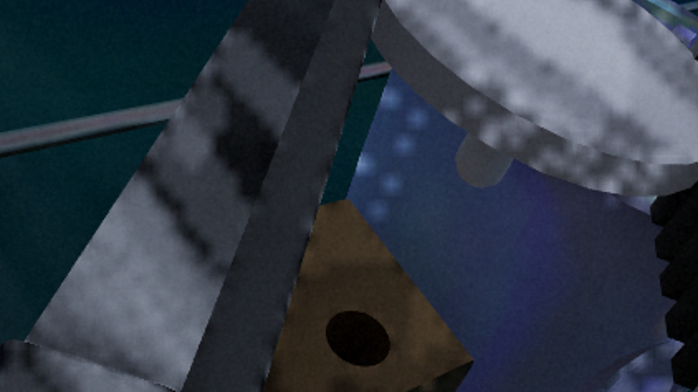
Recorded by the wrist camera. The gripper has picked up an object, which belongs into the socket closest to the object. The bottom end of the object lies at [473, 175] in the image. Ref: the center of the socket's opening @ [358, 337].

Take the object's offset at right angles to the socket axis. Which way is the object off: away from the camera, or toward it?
away
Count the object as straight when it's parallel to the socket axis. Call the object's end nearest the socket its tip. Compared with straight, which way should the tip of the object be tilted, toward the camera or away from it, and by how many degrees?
Away from the camera, 2°
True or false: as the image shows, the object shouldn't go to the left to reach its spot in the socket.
False
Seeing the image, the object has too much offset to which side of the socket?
The right
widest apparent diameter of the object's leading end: 51 px
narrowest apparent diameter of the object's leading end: 28 px
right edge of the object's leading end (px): [496, 188]
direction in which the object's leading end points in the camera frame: [-0.44, 0.80, 0.42]
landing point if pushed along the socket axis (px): [388, 328]
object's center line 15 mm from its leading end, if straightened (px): [548, 42]
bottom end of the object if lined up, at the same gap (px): [443, 181]
